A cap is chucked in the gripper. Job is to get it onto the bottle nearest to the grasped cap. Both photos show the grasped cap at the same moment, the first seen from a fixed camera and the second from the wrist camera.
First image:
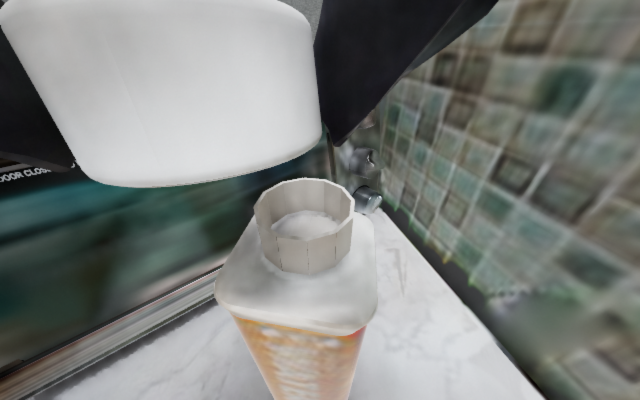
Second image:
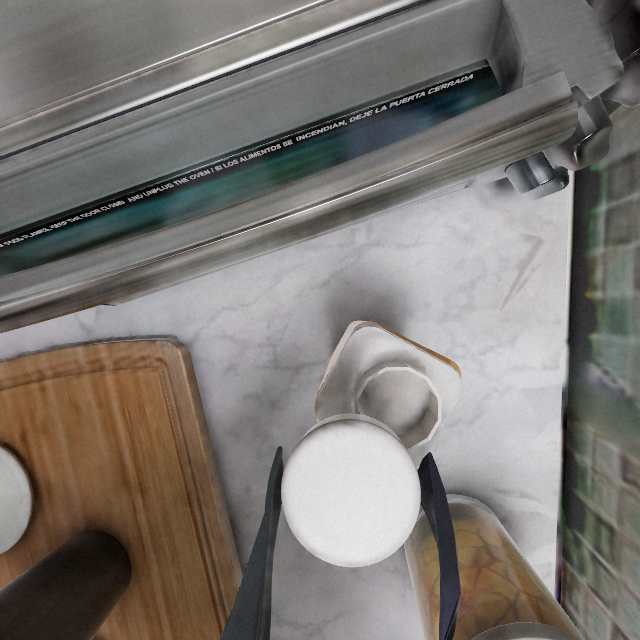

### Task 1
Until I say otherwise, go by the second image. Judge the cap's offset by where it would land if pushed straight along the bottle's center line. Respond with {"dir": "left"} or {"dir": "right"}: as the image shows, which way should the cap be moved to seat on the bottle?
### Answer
{"dir": "right"}

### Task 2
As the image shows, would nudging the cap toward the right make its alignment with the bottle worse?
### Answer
No

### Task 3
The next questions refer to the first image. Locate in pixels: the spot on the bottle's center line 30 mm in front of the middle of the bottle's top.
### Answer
[299, 120]

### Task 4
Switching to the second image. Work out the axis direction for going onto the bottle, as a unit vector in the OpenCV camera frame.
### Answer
[0.07, -0.04, 1.00]

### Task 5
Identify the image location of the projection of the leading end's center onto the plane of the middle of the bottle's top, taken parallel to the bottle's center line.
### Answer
[349, 443]

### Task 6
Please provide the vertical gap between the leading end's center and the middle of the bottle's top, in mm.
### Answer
31 mm

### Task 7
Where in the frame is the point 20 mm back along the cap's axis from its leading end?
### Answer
[351, 495]

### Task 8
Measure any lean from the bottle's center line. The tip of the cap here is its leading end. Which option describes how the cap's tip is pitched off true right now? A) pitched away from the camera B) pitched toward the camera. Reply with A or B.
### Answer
A

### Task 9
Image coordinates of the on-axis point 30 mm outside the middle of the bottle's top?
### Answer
[409, 433]

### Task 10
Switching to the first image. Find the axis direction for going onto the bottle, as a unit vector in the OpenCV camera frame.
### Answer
[0.01, 0.80, 0.60]

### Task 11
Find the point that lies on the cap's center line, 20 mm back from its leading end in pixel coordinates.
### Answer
[190, 29]

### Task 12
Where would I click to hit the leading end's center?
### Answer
[222, 147]

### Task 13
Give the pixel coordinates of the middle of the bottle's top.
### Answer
[305, 203]

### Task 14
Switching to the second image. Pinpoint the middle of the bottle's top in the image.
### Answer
[397, 409]

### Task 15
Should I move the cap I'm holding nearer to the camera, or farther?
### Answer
I should move it nearer.

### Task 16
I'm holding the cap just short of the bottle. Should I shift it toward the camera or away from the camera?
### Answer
I should shift it toward the camera.

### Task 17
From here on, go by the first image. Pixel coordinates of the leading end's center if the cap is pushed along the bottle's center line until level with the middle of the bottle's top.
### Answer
[251, 246]

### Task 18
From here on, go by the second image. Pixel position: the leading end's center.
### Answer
[350, 475]
